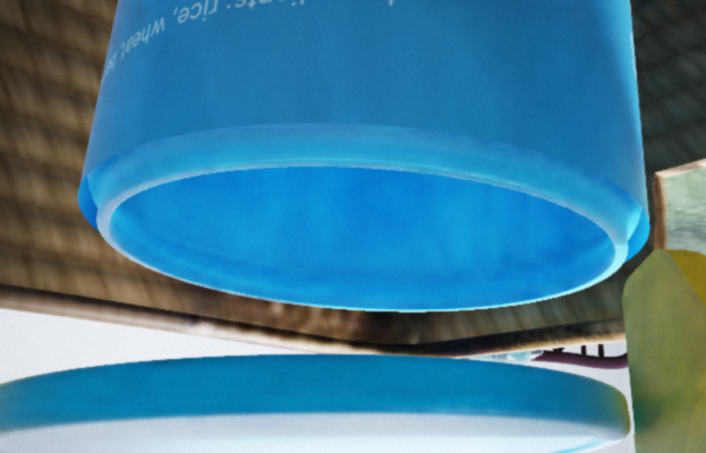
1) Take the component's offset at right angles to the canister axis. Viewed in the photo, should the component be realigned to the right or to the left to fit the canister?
Right
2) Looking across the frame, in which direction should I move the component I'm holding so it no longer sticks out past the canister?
To the right.
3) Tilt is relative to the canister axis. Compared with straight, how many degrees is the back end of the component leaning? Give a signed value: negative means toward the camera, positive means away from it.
-6°
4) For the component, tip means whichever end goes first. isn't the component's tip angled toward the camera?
no
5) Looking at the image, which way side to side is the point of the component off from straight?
Left
